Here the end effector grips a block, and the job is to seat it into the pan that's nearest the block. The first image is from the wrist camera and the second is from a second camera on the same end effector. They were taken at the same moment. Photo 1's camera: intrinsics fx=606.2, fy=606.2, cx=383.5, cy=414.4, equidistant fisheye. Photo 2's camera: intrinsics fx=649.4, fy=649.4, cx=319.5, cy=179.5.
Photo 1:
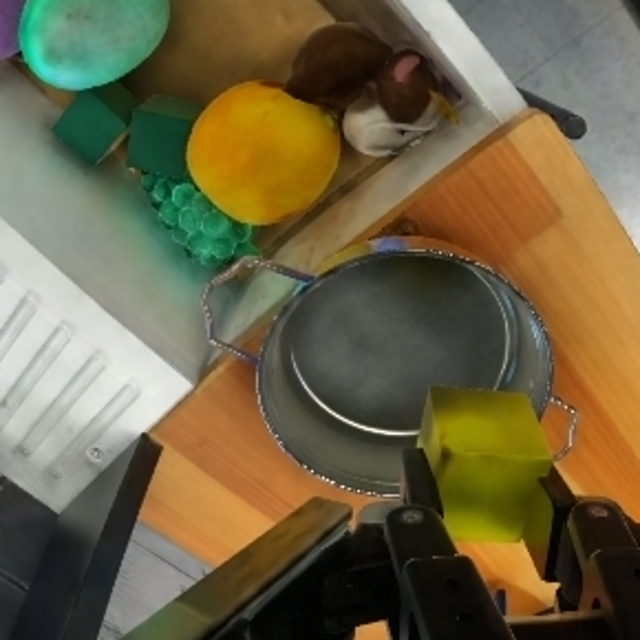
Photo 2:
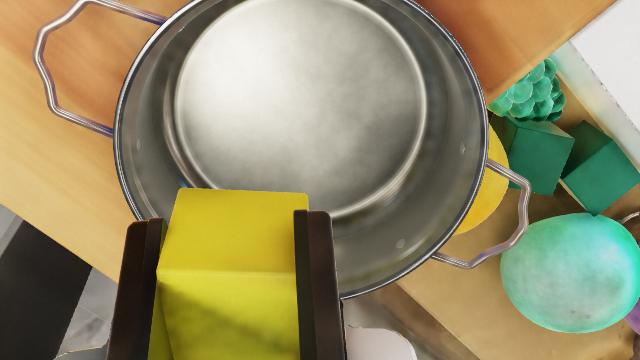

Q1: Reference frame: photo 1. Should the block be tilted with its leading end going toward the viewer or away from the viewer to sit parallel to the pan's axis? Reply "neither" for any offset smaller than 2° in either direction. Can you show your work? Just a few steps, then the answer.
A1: Leading end at (467, 432)
20 mm back along its center line: (479, 479)
If it were straight, that would be at (478, 480)
The difference has a component of 0.9 px toward the viewer
At about 2.73 px/mm, that's 0.9 / 2.73 = 0.3 mm
Its tail end leans asin(0.3 / 20) = 1° that way, so its leading end points away from the viewer
Answer: neither
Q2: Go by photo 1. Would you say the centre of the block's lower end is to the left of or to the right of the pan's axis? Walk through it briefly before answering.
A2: Leading end at (467, 432), pan at (407, 391)
Gap along the axis ≈ 29.3 mm
Pushed straight in, it lands at (454, 376)
Its miss has a component of 48.8 px to the right
Scale that way ≈ 3.05 px/mm
Offset = 48.8 / 3.05 = 16.0 mm
Answer: Right
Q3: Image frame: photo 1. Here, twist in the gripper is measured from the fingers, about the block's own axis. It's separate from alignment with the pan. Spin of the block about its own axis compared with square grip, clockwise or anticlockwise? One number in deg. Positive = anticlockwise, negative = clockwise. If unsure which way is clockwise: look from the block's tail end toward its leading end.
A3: -7
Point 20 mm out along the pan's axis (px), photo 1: (411, 428)
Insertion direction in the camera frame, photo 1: [-0.04, -0.60, 0.80]
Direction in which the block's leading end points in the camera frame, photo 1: [-0.05, -0.59, 0.81]
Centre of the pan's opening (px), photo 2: (303, 160)
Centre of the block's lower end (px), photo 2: (242, 245)
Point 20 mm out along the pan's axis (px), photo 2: (305, 199)
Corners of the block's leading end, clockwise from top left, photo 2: (178, 185), (308, 191), (299, 298), (182, 294)
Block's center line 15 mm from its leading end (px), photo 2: (238, 287)
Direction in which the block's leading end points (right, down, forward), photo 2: [-0.04, -0.51, 0.86]
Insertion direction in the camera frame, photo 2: [-0.05, -0.49, 0.87]
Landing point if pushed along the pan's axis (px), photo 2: (248, 182)
